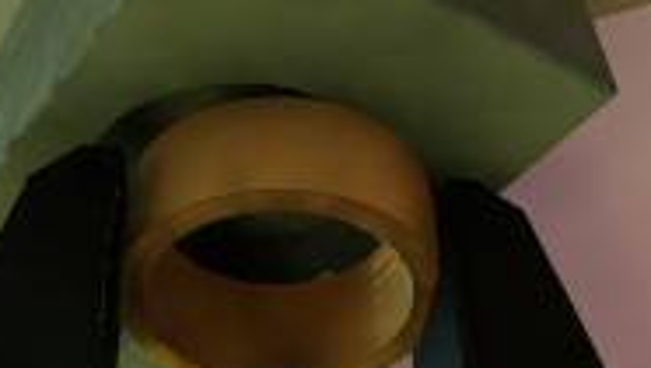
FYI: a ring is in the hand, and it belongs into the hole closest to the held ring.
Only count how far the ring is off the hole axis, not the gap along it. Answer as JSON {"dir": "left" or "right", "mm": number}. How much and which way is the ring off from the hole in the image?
{"dir": "right", "mm": 5.1}
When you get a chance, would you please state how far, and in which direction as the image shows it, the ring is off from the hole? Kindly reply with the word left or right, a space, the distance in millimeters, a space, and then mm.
right 5.1 mm
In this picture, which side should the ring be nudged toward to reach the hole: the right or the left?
It should be nudged toward the left.
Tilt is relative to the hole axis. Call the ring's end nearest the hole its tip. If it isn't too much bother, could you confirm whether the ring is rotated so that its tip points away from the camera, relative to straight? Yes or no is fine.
Yes
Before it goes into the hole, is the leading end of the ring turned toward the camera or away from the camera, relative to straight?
away
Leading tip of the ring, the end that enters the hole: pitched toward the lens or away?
Away
